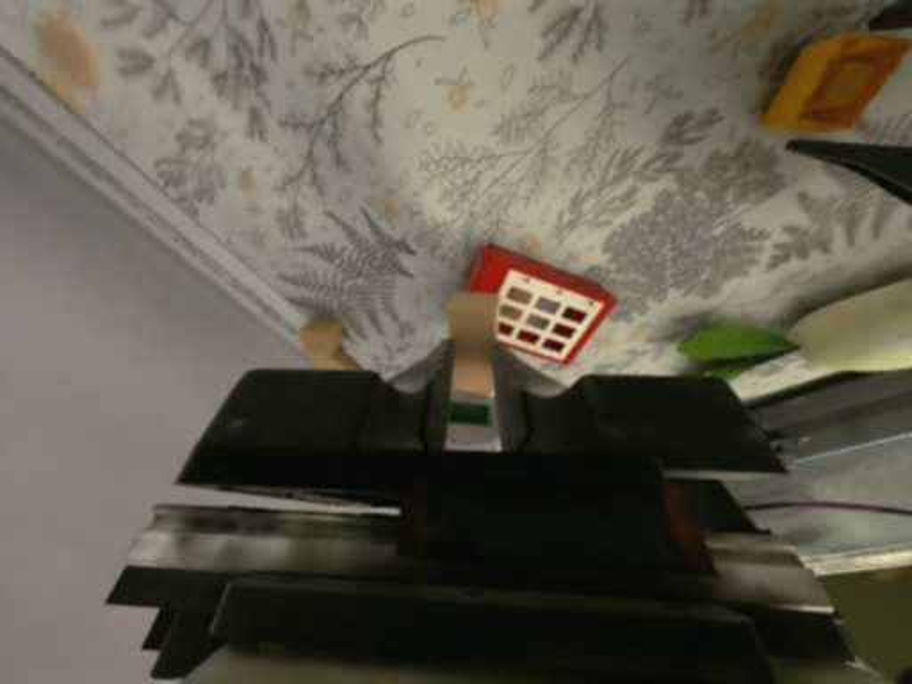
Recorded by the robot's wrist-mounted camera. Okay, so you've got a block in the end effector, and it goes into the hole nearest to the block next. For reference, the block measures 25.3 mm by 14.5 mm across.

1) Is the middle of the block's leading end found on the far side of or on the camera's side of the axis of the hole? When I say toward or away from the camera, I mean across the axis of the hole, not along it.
camera's side
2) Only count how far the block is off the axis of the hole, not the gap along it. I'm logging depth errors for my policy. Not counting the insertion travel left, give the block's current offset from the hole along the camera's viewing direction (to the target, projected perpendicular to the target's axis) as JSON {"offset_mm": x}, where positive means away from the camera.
{"offset_mm": -4.7}
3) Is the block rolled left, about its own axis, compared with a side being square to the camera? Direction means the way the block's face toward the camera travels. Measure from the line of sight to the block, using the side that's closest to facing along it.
yes
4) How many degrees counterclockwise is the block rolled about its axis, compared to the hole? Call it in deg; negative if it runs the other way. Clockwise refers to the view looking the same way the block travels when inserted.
-10
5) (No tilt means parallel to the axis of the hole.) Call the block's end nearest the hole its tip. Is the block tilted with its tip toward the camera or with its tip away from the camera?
It's tilted 15° with its tip away from the camera.
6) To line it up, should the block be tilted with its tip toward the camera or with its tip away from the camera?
Tilt it 15° with its tip toward the camera.
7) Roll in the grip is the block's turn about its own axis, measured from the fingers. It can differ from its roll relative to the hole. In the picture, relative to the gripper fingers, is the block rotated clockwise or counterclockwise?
It's rotated clockwise.
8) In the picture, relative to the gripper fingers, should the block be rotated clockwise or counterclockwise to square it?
It should be rotated counterclockwise.
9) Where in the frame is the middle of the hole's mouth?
[469, 413]
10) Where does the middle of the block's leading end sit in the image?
[475, 384]
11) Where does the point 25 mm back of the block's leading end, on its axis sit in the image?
[474, 362]
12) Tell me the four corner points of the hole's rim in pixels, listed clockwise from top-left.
[451, 403], [487, 406], [488, 425], [450, 421]
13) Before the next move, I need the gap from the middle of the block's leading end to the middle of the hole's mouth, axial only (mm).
36.9
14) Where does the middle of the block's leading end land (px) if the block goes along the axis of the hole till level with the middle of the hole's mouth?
[469, 418]
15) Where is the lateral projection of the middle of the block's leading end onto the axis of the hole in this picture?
[475, 379]
